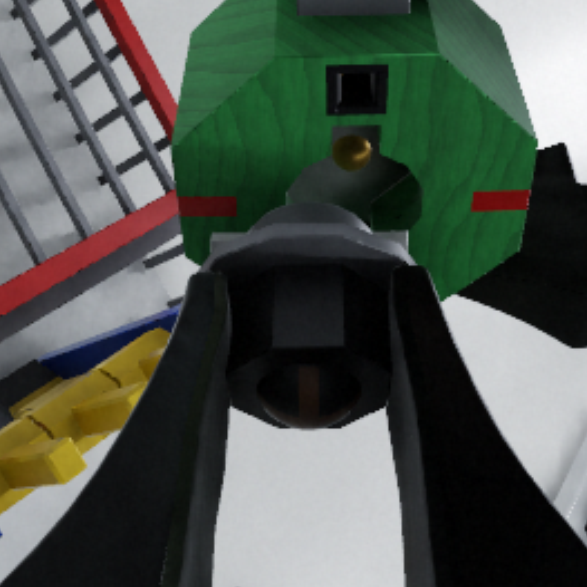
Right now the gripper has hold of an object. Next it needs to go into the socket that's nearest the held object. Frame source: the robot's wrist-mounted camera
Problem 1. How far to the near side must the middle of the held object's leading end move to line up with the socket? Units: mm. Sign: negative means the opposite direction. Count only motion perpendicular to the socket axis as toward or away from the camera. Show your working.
Leading end at (309, 239), socket at (355, 203)
Gap along the axis ≈ 7.0 mm
Pushed straight in, it lands at (309, 213)
Its miss has a component of 8.0 px to the far side
Scale that way ≈ 3.94 px/mm
Offset = 8.0 / 3.94 = 2.0 mm
Answer: 2.0

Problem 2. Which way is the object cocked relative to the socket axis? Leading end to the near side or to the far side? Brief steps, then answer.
Leading end at (309, 239)
30 mm back along its center line: (309, 380)
If it were straight, that would be at (309, 370)
The difference has a component of 11.0 px to the far side
At about 3.73 px/mm, that's 11.0 / 3.73 = 2.9 mm
Its tail end leans asin(2.9 / 30) = 6° that way, so its leading end points to the near side
Answer: near side
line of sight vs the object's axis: 50 degrees
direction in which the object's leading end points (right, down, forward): [0.04, -0.64, 0.77]
